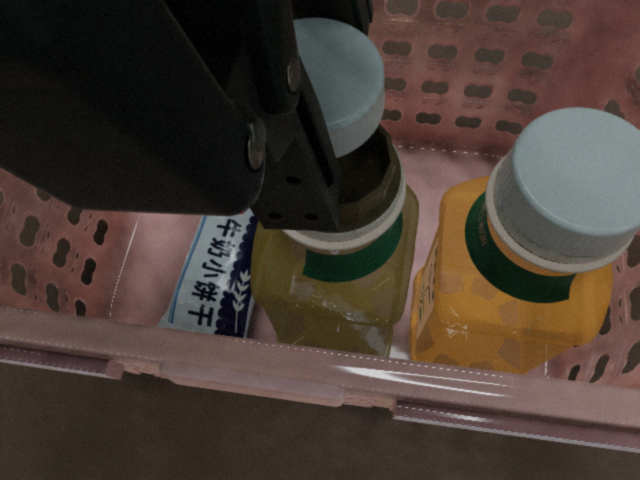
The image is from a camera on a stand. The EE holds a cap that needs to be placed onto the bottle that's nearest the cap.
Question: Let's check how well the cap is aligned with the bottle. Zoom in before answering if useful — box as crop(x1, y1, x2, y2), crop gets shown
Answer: crop(190, 0, 470, 280)
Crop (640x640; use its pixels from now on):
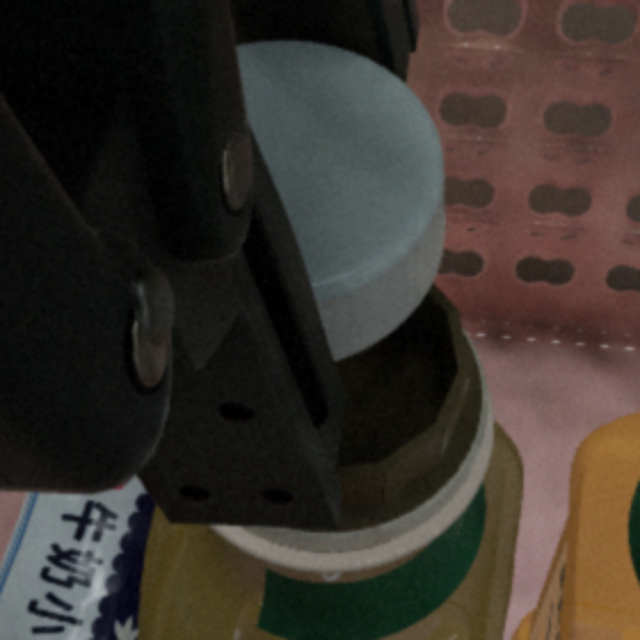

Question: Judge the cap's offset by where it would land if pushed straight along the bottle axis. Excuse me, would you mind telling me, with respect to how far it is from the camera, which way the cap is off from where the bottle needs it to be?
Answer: Too far from the camera

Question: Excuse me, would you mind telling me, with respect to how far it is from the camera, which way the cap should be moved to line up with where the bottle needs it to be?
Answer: Nearer the camera

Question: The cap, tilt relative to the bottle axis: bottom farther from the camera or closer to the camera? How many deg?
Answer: 1° closer

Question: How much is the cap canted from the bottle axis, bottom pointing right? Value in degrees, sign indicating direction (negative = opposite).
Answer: 1
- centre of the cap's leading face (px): [281, 234]
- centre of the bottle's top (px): [328, 354]
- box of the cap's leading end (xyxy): [121, 110, 444, 372]
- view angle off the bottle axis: 32°
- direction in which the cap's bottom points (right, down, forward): [0.06, 0.42, 0.91]
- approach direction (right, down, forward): [0.04, 0.40, 0.92]
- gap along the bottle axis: 3 mm
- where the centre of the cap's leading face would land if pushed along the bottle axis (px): [283, 251]
